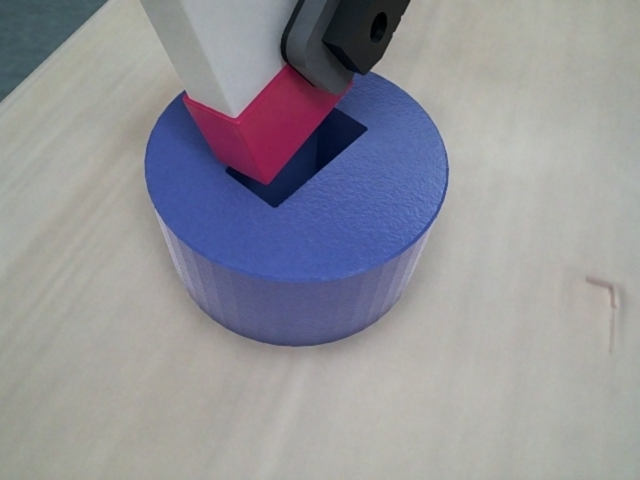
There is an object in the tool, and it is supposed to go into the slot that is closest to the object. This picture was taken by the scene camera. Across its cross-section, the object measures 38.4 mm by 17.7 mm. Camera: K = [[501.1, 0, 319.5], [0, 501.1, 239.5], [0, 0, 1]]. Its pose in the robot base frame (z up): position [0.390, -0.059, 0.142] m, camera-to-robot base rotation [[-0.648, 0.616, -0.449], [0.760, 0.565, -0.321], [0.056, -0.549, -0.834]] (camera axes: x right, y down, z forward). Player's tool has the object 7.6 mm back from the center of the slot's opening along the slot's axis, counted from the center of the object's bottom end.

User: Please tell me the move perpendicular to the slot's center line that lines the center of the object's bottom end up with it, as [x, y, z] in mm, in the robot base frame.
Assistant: [-0.4, 4.3, 0.0]
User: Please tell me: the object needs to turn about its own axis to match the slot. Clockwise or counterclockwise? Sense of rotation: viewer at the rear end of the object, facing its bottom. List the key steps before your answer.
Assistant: Across its bottom, its midline runs from (241, 173) to (328, 73)
Matched to the slot, that would run from (237, 171) to (332, 75)
So it's rolled about 4° counterclockwise
Answer: clockwise
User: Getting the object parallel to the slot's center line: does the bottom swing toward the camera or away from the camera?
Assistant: toward
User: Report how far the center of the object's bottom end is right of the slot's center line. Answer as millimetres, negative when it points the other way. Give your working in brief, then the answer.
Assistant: Bottom at (287, 121), slot at (299, 148)
Gap along the axis ≈ 7.6 mm
Pushed straight in, it lands at (287, 141)
Its miss has a component of 12.5 px left
Scale that way ≈ 3.62 px/mm
Offset = 12.5 / 3.62 = 3.5 mm
Answer: -3.5
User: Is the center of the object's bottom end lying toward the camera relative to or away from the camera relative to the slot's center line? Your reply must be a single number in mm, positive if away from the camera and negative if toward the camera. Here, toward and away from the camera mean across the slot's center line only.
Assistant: 2.6
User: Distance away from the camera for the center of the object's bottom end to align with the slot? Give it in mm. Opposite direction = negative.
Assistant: -2.6
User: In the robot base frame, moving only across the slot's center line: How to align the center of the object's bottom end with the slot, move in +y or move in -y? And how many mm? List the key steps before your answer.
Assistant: Move right ≈ 3.5 mm, along [-0.66, 0.75, 0.00]
Move away from the camera ≈ -2.6 mm, along [-0.75, -0.66, 0.00]
y: 3.5 × 0.75 + -2.6 × -0.66 = 4.3 mm
Answer: +y, 4.3 mm
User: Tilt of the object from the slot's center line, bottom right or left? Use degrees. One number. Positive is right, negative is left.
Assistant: 15
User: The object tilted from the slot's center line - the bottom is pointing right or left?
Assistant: right
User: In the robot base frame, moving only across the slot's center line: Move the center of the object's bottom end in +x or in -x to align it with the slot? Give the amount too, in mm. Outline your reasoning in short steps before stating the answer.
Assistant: Move right ≈ 3.5 mm, along [-0.66, 0.75, 0.00]
Move away from the camera ≈ -2.6 mm, along [-0.75, -0.66, 0.00]
x: 3.5 × -0.66 + -2.6 × -0.75 = -0.4 mm
Answer: -x, 0.4 mm
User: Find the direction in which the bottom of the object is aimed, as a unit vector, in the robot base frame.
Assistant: [-0.21, 0.16, -0.97]
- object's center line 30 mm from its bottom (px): (250, 24)
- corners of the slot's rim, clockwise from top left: (223, 170), (319, 97), (369, 128), (275, 209)
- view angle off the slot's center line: 44°
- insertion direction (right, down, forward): [-0.06, 0.55, 0.83]
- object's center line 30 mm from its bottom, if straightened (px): (287, 17)
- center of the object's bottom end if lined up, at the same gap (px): (300, 128)
